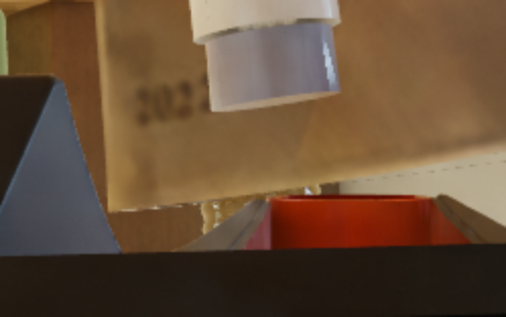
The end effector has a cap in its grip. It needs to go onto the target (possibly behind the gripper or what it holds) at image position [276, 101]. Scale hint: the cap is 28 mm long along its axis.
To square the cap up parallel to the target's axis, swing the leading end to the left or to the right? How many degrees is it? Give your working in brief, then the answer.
Leading end at (350, 197)
10 mm back along its center line: (350, 267)
If it were straight, that would be at (359, 266)
The difference has a component of 9.2 px to the left
At about 6.4 px/mm, that's 9.2 / 6.4 = 1.4 mm
Its tail end leans asin(1.4 / 10) = 8° that way, so its leading end points to the right
=> 8° left
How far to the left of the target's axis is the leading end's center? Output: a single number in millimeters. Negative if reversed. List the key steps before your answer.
Leading end at (350, 197), target at (276, 101)
Gap along the axis ≈ 16.2 mm
Pushed straight on, it lands at (336, 91)
Its miss has a component of 61.2 px to the right
Scale that way ≈ 5.98 px/mm
Offset = 61.2 / 5.98 = 10.2 mm
=> -10.2
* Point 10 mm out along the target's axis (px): (283, 165)
